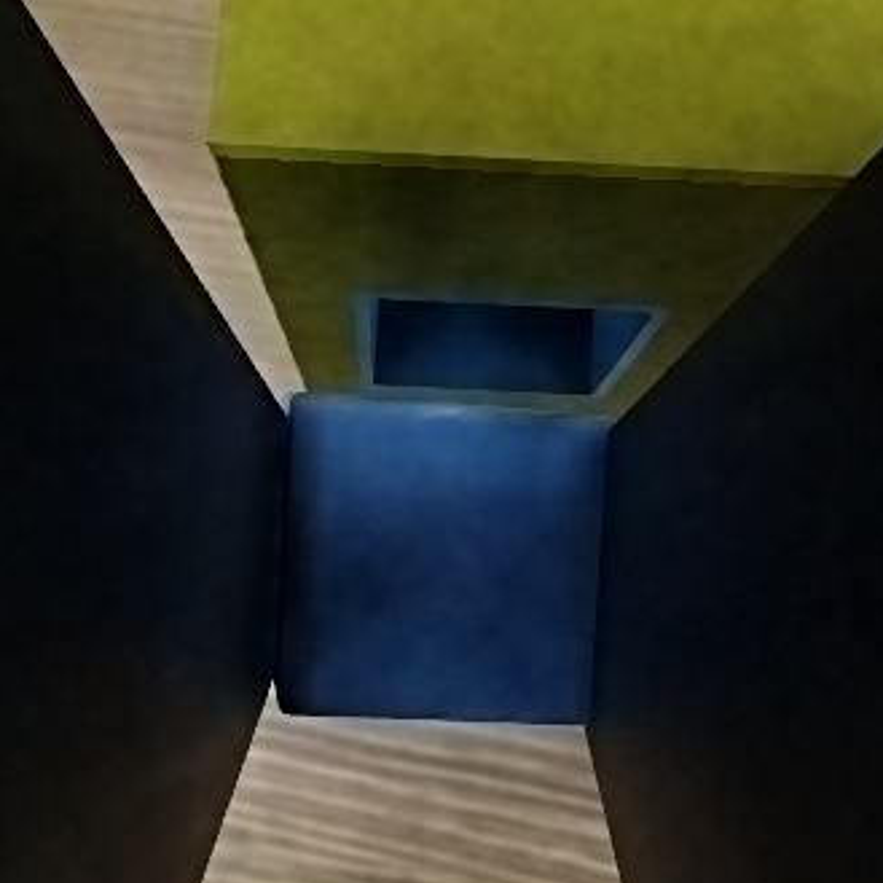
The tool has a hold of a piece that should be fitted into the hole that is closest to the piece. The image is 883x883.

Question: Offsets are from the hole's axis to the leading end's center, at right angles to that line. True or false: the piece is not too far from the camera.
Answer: True
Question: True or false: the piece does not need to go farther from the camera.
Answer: False
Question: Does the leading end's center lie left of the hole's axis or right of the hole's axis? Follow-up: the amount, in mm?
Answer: left, 6.8 mm
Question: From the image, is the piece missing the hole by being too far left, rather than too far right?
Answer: Yes
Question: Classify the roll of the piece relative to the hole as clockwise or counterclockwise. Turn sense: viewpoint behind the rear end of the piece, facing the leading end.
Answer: clockwise
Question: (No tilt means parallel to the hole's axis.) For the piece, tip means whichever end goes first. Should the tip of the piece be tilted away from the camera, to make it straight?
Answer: Yes
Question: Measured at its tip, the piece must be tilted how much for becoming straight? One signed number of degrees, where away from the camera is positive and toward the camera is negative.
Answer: +16°
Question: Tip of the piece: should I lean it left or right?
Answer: Left.
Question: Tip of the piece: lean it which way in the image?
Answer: Left
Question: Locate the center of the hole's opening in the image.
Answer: (494, 353)
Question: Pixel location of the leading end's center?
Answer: (430, 401)
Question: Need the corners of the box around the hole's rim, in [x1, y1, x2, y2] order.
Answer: [361, 297, 654, 396]
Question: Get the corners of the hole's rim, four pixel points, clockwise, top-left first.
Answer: (361, 297), (654, 312), (595, 396), (373, 384)
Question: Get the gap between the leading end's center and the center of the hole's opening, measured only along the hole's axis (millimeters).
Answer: 12.0 mm
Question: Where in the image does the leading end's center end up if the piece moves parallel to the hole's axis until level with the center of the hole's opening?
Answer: (436, 289)
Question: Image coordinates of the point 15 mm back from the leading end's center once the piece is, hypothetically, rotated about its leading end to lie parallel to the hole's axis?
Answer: (423, 549)
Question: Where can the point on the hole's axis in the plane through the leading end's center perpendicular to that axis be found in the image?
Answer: (491, 447)
